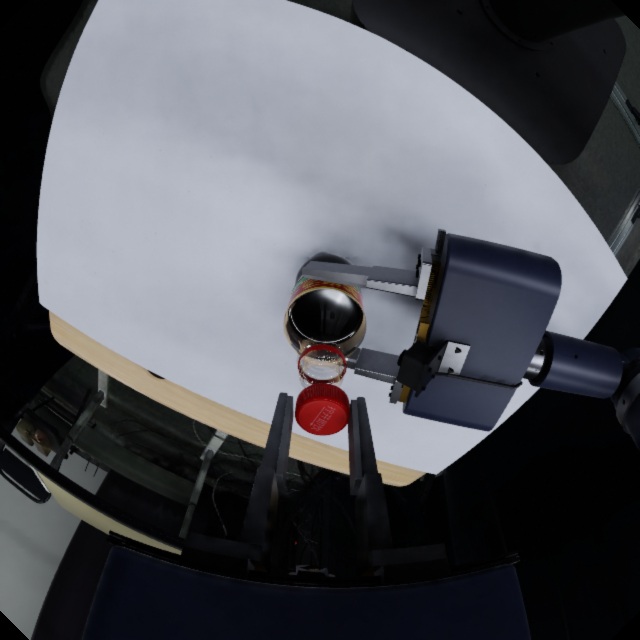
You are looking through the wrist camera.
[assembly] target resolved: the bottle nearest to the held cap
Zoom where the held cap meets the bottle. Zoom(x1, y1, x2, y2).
zoom(270, 340, 380, 450)
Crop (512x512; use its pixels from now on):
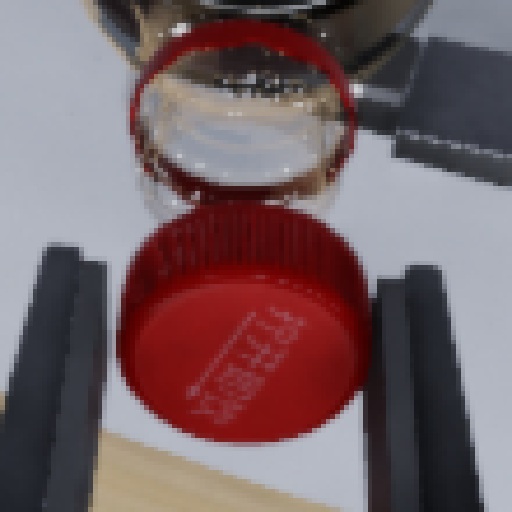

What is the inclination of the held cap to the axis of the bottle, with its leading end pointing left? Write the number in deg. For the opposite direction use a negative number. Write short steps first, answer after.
Leading end at (246, 295)
10 mm back along its center line: (244, 351)
If it were straight, that would be at (242, 357)
The difference has a component of 1.1 px right
At about 8.66 px/mm, that's 1.1 / 8.66 = 0.1 mm
Its rear end leans asin(0.1 / 10) = 1° that way, so its leading end points left
Answer: 1

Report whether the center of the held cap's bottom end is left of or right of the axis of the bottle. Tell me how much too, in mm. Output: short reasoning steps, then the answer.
Leading end at (246, 295), bottle at (238, 188)
Gap along the axis ≈ 13.1 mm
Pushed straight on, it lands at (250, 221)
Its miss has a component of 13.6 px right
Scale that way ≈ 7.89 px/mm
Offset = 13.6 / 7.89 = 1.7 mm
Answer: right, 1.7 mm

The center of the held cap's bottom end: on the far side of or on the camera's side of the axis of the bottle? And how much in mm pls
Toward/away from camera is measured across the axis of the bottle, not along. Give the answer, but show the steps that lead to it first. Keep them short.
Leading end at (246, 295), bottle at (238, 188)
Gap along the axis ≈ 13.1 mm
Pushed straight on, it lands at (250, 221)
Its miss has a component of 32.3 px away from the camera
Scale that way ≈ 5.69 px/mm
Offset = 32.3 / 5.69 = 5.7 mm
Answer: far side, 5.7 mm

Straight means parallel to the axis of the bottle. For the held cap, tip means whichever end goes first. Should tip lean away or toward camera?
toward

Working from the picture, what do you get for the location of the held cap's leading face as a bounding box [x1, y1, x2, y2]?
[123, 198, 368, 382]

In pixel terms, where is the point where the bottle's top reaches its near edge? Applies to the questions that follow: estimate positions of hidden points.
(242, 111)

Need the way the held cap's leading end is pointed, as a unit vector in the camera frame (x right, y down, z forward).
[0.03, -0.42, 0.91]

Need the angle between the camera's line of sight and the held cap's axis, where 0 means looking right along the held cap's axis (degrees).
41°

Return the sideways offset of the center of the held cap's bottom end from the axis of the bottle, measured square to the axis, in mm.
5.9 mm
